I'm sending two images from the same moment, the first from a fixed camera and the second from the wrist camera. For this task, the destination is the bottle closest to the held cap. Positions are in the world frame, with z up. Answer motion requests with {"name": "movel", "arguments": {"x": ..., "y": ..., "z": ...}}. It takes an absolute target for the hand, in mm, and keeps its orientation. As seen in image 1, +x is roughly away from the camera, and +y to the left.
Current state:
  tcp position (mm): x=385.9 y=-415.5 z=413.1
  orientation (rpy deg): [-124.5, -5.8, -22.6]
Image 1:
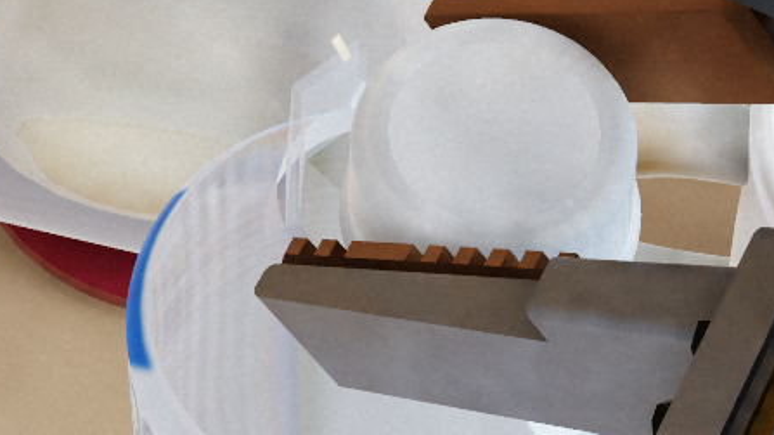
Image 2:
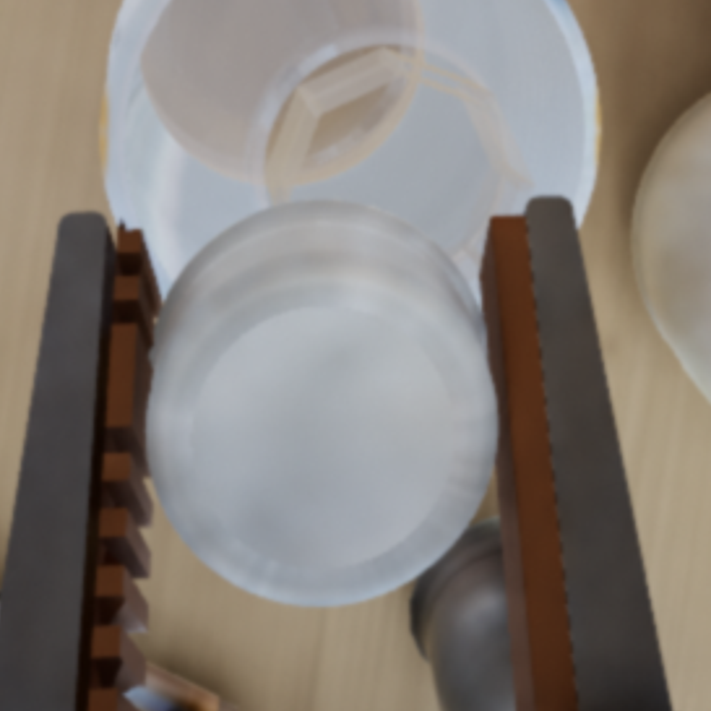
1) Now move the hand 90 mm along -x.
{"name": "movel", "arguments": {"x": 295.9, "y": -415.5, "z": 413.1}}
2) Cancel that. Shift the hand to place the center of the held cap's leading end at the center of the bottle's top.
{"name": "movel", "arguments": {"x": 399.4, "y": -405.8, "z": 408.9}}
